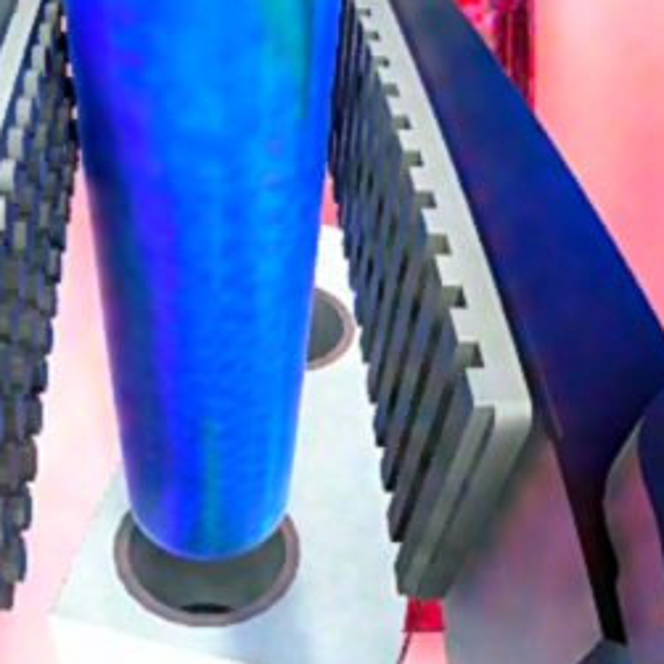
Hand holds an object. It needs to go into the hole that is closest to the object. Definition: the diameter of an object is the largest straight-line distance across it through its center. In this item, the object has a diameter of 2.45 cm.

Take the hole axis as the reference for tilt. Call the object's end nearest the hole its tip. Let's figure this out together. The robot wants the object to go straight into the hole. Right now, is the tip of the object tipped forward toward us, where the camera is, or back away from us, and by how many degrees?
Back away from us, 6 degrees.

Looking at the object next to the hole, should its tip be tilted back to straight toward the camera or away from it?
Its tip should be tilted back toward the camera.
